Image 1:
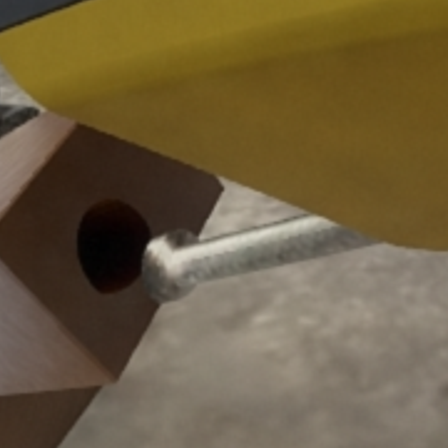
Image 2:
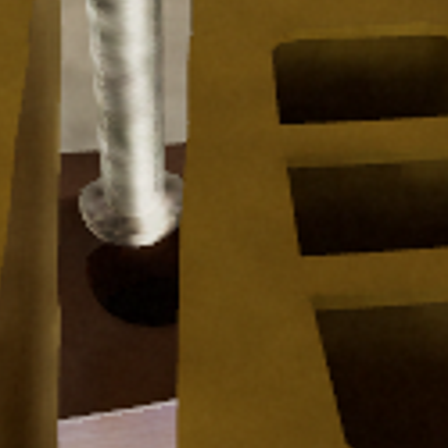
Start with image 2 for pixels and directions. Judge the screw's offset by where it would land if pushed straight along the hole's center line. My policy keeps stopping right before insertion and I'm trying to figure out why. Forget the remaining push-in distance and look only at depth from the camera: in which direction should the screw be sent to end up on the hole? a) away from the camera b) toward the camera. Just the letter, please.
b
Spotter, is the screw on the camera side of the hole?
No
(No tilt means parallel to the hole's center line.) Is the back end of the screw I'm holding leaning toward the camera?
No.
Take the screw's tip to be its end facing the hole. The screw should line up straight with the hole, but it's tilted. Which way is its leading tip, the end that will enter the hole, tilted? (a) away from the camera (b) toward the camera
b
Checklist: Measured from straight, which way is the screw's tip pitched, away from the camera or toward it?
The tip is pitched 2° toward the camera.
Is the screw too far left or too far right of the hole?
left
